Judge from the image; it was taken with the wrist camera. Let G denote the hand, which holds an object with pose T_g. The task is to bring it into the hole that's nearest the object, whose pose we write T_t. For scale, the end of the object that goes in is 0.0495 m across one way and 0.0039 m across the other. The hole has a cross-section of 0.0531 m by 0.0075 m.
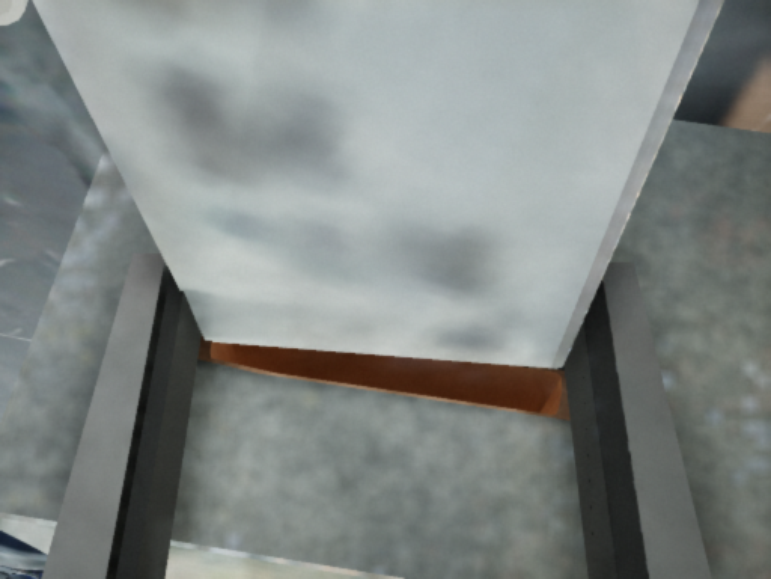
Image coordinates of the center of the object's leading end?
(383, 347)
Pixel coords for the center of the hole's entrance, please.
(385, 367)
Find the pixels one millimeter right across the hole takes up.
6.7
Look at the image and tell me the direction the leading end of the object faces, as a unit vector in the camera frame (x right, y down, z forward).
[0.02, 0.47, 0.88]
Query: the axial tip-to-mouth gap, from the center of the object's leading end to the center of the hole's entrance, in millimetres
11.5 mm
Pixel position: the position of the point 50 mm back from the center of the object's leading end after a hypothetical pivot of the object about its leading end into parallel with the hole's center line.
(402, 109)
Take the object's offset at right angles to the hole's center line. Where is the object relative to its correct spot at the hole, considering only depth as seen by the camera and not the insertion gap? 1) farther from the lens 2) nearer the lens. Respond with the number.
2
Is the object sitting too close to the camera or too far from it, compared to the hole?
Too close
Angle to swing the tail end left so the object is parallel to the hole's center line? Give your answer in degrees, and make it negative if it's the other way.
-3
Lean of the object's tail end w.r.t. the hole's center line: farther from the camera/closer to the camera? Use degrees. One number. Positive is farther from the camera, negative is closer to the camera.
1
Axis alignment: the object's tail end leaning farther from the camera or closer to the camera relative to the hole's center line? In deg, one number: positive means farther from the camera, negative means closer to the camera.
1
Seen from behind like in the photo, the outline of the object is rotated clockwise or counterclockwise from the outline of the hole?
counterclockwise
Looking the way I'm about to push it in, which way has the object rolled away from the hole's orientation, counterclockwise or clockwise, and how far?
Counterclockwise, 3°.
